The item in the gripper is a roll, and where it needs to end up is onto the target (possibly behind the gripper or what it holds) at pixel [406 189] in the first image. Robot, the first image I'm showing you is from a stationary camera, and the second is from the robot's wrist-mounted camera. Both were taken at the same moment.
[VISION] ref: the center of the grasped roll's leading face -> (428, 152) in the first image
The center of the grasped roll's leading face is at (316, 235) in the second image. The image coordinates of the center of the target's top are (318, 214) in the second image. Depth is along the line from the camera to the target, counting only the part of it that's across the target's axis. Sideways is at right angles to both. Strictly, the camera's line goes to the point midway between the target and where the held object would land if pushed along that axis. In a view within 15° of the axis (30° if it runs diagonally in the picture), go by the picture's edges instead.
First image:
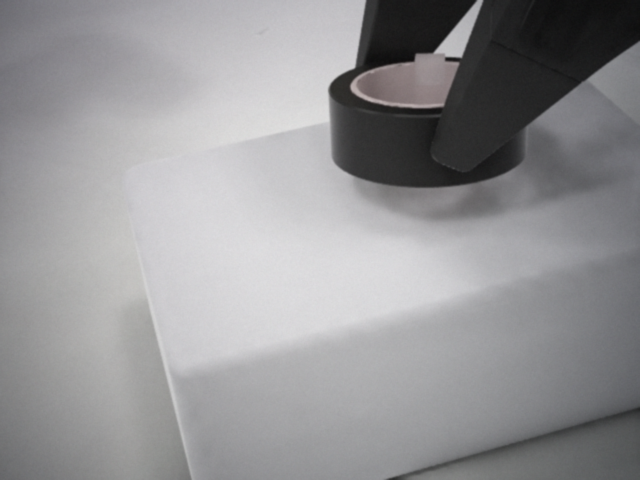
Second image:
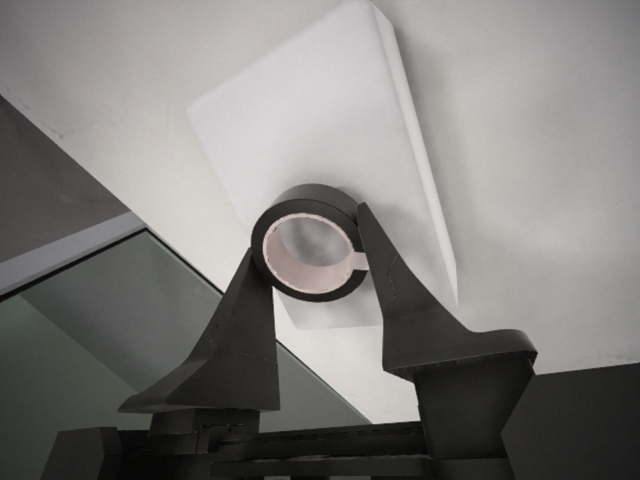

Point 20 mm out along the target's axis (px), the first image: (402, 127)
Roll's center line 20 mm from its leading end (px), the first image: (427, 83)
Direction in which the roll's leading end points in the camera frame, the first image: [0.05, 0.91, 0.42]
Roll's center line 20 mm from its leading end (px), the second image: (307, 256)
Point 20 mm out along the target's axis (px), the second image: (303, 230)
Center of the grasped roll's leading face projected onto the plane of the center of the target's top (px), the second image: (323, 226)
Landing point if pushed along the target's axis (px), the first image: (430, 183)
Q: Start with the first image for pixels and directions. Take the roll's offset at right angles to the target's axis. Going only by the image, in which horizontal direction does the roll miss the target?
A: Rightward
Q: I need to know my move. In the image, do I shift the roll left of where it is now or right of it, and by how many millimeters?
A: Left of it, 6.7 mm
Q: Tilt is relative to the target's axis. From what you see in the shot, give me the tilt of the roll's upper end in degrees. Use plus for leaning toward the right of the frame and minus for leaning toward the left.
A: 2.9°
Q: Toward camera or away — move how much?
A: 2.1 mm toward the camera.
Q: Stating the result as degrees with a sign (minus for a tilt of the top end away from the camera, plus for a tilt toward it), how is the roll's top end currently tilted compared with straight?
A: -9.3°
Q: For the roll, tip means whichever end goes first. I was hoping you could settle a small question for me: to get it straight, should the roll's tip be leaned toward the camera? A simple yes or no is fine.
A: No
